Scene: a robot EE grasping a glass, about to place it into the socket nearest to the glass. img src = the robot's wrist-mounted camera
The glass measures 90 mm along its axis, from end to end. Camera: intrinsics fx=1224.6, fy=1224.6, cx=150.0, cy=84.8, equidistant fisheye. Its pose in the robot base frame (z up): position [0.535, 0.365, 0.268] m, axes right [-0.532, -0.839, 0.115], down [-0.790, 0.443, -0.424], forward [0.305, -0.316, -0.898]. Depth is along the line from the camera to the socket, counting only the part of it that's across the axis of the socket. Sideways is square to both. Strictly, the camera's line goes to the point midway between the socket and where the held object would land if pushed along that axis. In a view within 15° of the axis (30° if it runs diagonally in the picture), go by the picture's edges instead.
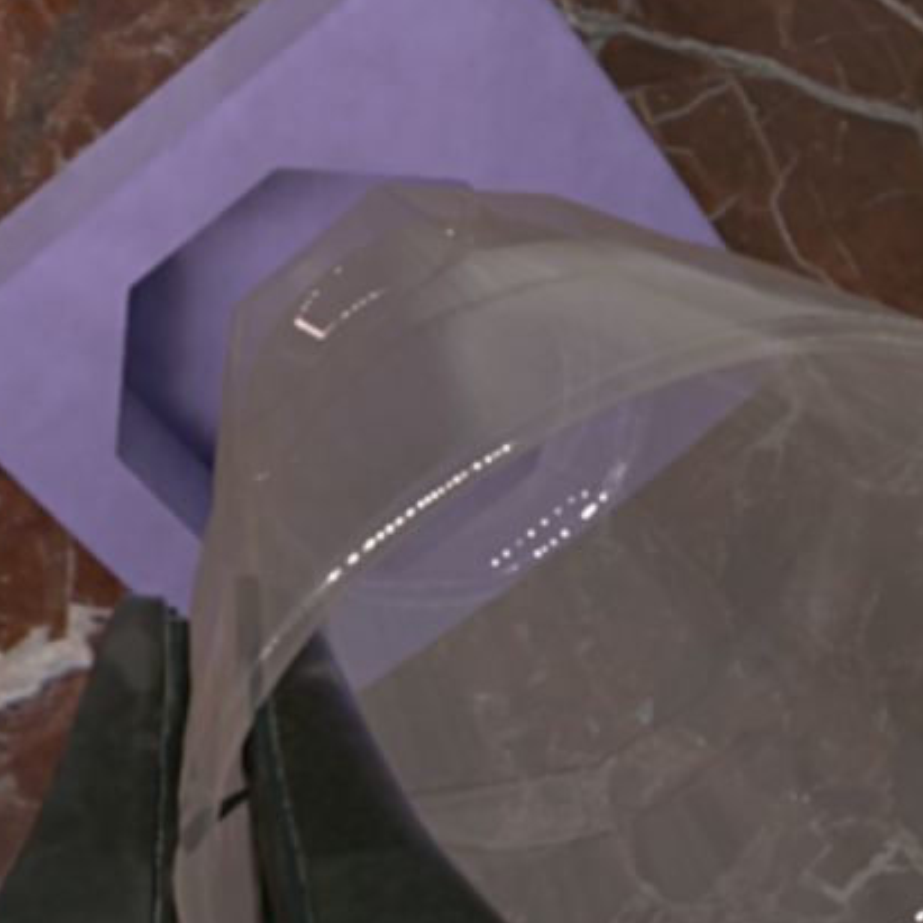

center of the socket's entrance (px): [344, 387]
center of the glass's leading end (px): [435, 396]
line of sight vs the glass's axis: 27°
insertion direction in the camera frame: [0.00, -0.19, 0.98]
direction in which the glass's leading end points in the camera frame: [-0.04, -0.14, 0.99]
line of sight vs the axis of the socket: 27°
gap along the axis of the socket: 18.5 mm
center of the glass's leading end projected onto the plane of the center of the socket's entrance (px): [409, 345]

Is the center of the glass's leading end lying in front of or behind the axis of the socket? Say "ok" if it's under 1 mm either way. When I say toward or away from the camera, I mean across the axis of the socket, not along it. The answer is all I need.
in front

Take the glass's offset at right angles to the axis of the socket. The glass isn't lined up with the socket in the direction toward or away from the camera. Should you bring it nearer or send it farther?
Farther

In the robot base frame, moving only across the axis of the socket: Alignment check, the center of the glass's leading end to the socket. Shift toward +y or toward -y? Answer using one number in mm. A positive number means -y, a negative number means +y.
-11.0

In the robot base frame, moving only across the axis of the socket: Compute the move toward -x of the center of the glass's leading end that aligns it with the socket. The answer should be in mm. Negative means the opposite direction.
-0.4

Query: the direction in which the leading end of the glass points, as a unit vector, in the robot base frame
[0.43, -0.34, -0.83]

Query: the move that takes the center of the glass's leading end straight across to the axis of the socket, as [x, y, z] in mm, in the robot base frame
[0.4, 11.0, -5.1]

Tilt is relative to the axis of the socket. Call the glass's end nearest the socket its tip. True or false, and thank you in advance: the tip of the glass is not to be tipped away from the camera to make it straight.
True

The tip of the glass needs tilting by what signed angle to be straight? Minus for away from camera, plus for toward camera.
+2°

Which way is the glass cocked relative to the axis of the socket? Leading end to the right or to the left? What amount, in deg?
left, 3°

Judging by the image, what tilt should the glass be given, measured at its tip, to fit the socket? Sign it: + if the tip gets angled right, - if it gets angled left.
3°
